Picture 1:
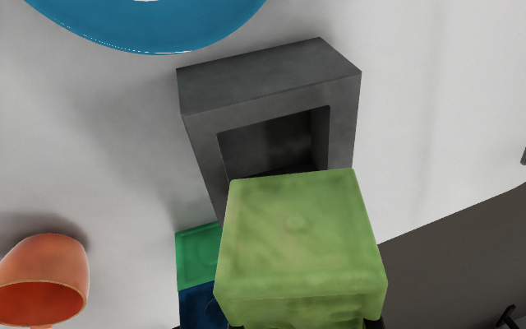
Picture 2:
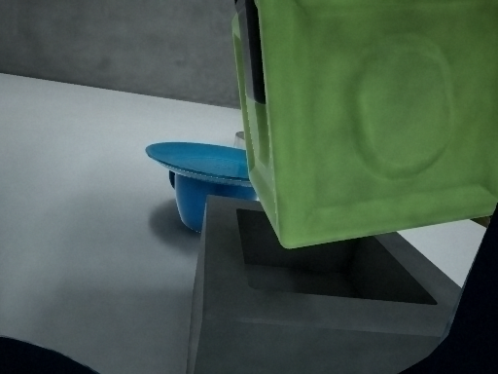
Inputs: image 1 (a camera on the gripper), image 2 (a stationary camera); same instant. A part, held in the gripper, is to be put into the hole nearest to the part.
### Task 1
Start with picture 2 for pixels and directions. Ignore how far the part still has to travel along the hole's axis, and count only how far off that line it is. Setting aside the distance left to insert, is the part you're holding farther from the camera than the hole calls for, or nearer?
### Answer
Nearer
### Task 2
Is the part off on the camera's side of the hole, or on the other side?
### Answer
the camera's side
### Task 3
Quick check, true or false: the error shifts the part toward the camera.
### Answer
True
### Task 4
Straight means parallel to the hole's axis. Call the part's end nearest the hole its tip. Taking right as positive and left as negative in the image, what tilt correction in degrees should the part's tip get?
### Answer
-15°
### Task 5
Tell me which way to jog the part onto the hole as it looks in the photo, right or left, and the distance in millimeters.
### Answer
Left, 5.2 millimeters
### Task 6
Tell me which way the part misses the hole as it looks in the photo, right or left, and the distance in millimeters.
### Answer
Right, 5.2 millimeters
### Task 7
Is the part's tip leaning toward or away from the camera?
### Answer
It's leaning away from the camera.
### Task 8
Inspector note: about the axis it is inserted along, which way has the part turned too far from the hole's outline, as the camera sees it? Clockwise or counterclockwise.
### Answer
counterclockwise
